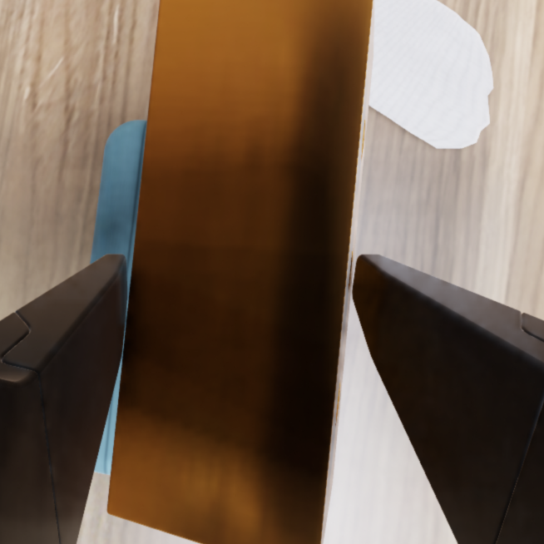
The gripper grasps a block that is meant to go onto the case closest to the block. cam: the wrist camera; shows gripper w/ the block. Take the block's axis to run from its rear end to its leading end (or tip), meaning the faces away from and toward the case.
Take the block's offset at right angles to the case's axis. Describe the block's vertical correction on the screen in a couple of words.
Move it down
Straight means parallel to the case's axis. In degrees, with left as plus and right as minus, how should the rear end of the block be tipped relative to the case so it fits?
-15°
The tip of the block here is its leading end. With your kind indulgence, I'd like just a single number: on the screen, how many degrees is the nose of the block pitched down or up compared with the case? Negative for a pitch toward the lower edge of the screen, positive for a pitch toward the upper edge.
+2°
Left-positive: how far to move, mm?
18 mm
